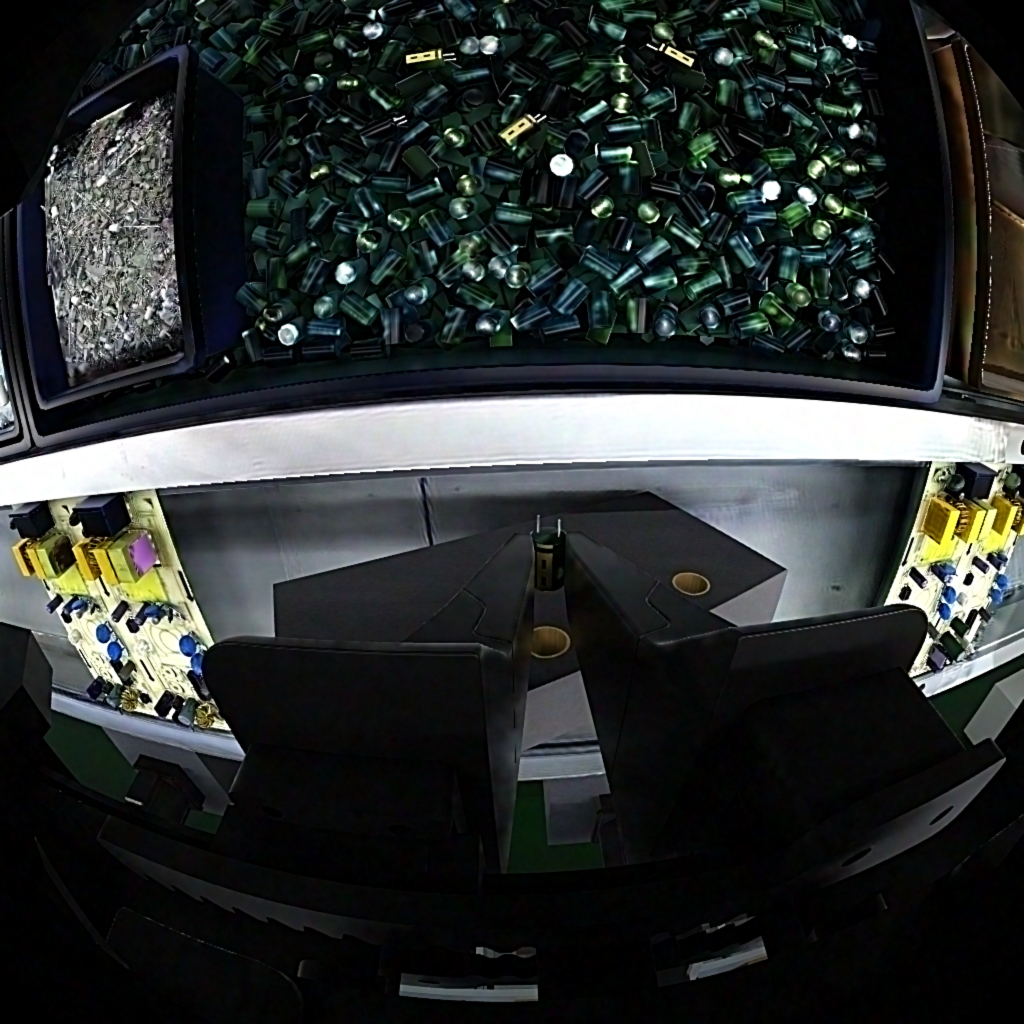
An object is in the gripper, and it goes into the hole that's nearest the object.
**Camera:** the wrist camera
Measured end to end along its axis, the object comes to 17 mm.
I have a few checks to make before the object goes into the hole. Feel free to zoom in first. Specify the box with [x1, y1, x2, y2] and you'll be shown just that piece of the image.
[430, 500, 660, 730]
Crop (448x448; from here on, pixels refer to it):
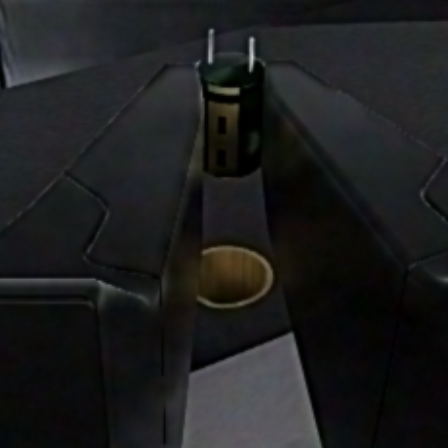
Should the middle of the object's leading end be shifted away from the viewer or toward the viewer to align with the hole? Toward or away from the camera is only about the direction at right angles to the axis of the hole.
Away
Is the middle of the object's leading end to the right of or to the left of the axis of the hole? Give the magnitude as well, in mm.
0 mm
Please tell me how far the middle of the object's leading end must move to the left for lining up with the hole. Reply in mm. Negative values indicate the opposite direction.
0
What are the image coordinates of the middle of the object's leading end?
x=229, y=161
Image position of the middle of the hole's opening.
x=227, y=276
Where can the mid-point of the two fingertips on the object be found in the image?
x=220, y=102
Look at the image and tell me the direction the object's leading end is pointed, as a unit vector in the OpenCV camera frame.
[0.02, 0.90, 0.43]
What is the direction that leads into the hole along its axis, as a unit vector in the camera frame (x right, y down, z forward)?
[0.03, 0.90, 0.44]
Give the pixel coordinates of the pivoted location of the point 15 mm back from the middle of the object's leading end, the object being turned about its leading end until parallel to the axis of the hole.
x=230, y=53
